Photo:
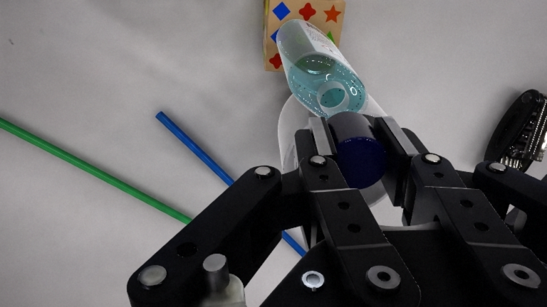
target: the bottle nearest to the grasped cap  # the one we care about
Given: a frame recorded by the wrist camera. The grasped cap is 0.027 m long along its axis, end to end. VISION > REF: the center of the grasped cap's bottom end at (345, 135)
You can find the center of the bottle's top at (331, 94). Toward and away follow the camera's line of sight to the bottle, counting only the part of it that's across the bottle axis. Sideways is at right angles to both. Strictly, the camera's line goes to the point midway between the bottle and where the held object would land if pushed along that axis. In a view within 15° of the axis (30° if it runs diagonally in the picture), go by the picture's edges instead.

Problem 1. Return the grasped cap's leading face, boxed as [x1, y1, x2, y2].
[319, 110, 371, 158]

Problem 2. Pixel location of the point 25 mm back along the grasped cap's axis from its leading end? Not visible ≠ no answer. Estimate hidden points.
(357, 163)

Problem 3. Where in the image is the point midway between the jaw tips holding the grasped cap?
(346, 138)

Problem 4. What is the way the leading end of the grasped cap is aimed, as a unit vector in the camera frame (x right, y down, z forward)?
[-0.02, -0.49, 0.87]

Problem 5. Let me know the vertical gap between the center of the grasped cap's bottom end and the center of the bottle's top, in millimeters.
37.3 mm

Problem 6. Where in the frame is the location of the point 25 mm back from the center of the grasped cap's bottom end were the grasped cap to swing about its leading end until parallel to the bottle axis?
(360, 165)

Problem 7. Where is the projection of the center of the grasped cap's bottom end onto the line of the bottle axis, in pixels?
(348, 126)

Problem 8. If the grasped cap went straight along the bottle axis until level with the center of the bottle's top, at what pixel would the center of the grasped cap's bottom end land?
(328, 102)

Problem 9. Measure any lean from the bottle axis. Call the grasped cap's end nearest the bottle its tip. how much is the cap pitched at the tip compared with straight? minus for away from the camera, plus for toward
-3°

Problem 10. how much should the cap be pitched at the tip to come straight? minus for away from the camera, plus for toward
+3°

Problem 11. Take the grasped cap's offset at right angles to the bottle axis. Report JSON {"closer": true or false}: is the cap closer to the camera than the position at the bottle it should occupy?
{"closer": false}

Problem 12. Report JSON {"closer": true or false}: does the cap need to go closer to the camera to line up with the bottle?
{"closer": true}

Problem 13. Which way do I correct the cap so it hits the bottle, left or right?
right

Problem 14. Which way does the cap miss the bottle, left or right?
left
